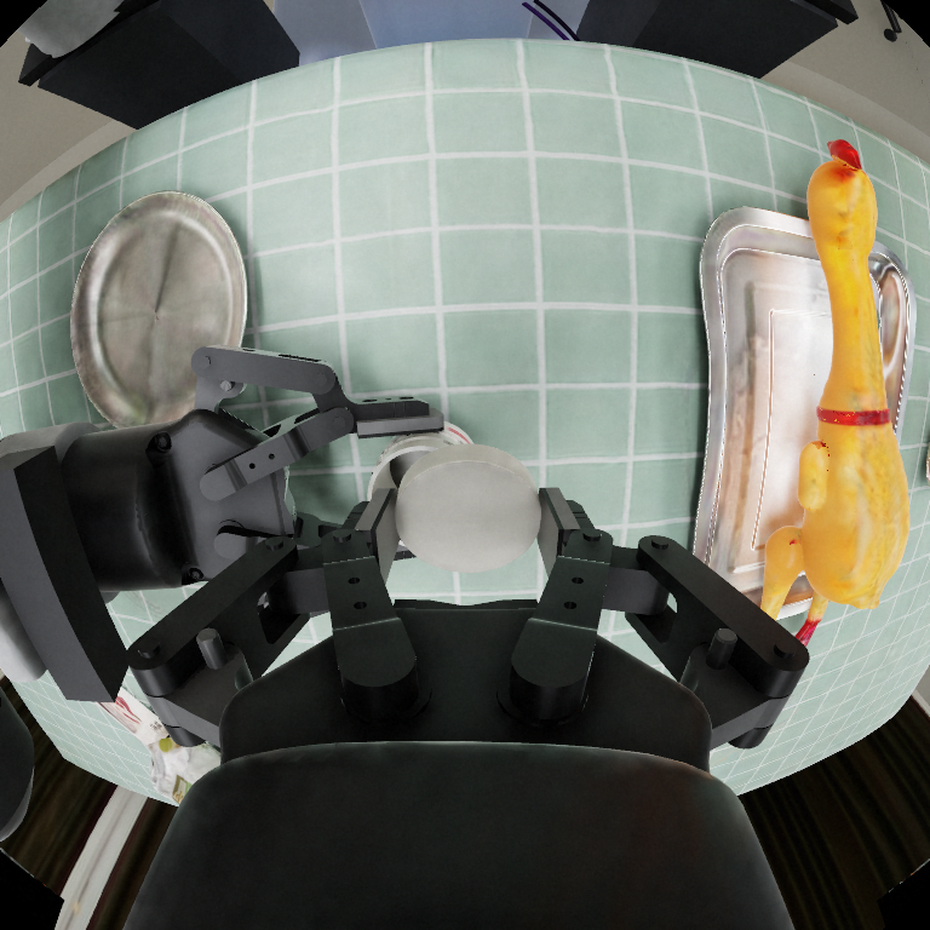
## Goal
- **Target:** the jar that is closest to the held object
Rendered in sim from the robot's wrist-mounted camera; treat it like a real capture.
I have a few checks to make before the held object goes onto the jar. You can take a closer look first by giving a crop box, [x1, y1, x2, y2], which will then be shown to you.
[280, 380, 590, 690]
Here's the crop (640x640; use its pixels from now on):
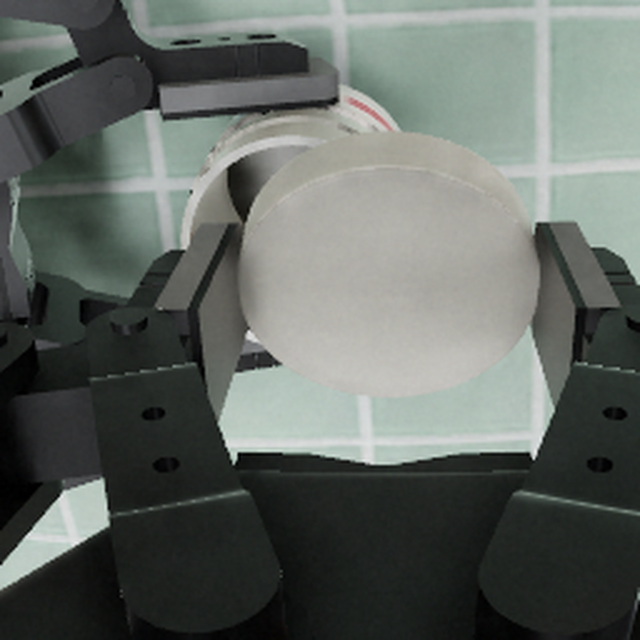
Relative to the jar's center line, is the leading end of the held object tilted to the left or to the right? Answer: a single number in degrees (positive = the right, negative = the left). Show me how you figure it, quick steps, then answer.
Leading end at x=388, y=255
10 mm back along its center line: x=388, y=291
If it were straight, that would be at x=388, y=278
The difference has a component of 1.7 px to the right
At about 5.78 px/mm, that's 1.7 / 5.78 = 0.3 mm
Its rear end leans asin(0.3 / 10) = 2° that way, so its leading end points to the left
Answer: -2
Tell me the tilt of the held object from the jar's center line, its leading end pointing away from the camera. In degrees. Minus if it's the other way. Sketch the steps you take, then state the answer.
Leading end at x=388, y=255
10 mm back along its center line: x=388, y=291
If it were straight, that would be at x=388, y=278
The difference has a component of 13.8 px further from the camera
At about 5.23 px/mm, that's 13.8 / 5.23 = 2.6 mm
Its rear end leans asin(2.6 / 10) = 15° that way, so its leading end points nearer to the camera
Answer: -15
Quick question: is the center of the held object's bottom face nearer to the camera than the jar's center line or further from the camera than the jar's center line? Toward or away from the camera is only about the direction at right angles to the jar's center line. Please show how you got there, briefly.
Leading end at x=388, y=255, jar at x=296, y=249
Gap along the axis ≈ 9.8 mm
Pushed straight on, it lands at x=388, y=234
Its miss has a component of 26.0 px nearer to the camera
Scale that way ≈ 4.76 px/mm
Offset = 26.0 / 4.76 = 5.5 mm
Answer: Nearer
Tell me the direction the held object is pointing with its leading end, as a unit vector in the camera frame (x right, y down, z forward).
[0.01, -0.55, 0.83]
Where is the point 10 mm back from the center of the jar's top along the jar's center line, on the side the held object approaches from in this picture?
x=290, y=270
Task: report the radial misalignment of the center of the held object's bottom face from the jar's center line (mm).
18.3
